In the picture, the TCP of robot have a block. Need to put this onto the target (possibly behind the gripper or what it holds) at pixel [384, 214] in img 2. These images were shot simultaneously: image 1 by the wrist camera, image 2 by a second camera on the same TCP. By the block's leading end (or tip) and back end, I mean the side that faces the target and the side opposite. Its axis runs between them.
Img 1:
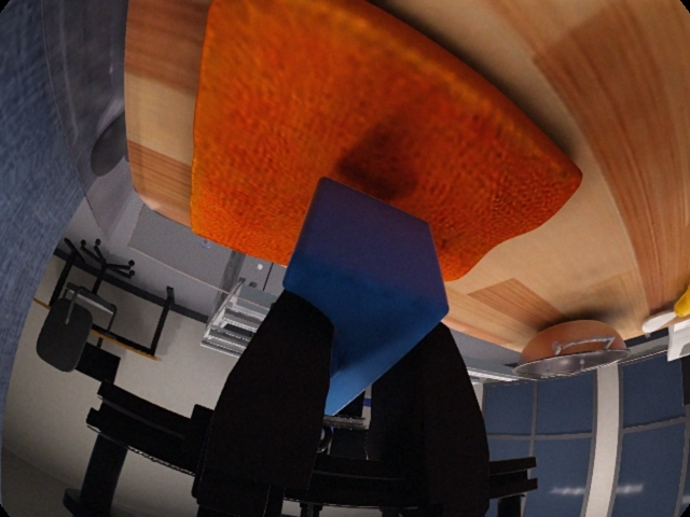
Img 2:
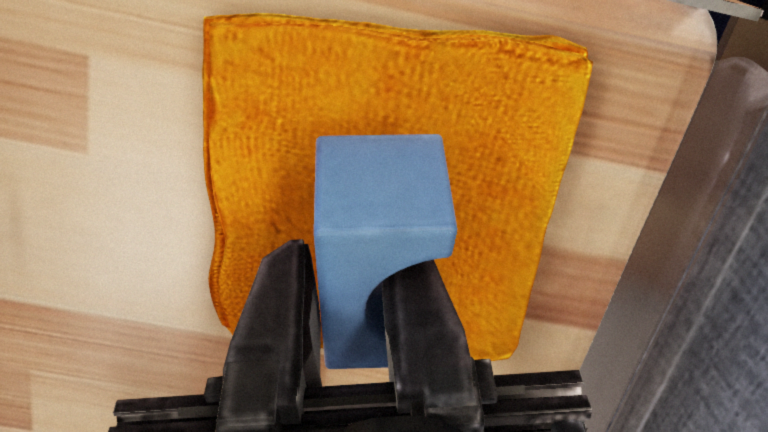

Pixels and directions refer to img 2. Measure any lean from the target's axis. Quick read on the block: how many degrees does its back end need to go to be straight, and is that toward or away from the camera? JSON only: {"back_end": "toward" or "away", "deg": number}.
{"back_end": "toward", "deg": 23}
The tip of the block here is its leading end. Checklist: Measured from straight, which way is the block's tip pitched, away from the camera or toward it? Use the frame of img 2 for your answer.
The tip is pitched 23° toward the camera.
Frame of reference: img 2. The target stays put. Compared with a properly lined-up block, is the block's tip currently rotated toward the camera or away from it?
The tip is rotated 23° toward the camera.
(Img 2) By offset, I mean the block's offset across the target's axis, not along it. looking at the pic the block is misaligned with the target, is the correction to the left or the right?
to the right
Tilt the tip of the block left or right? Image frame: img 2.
Right
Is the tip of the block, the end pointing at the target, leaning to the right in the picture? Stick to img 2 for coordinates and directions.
No
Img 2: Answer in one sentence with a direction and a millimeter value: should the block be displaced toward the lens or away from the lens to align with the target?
It should be displaced 8 mm away from the lens.
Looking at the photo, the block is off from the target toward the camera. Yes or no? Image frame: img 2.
Yes
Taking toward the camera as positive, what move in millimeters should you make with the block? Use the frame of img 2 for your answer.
-8 mm
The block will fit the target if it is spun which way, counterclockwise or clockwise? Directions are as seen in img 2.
clockwise
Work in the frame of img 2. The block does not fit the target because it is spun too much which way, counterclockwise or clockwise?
counterclockwise
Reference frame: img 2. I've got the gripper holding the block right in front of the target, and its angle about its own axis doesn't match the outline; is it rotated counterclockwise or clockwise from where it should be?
It's rotated 4° counterclockwise from where it should be.
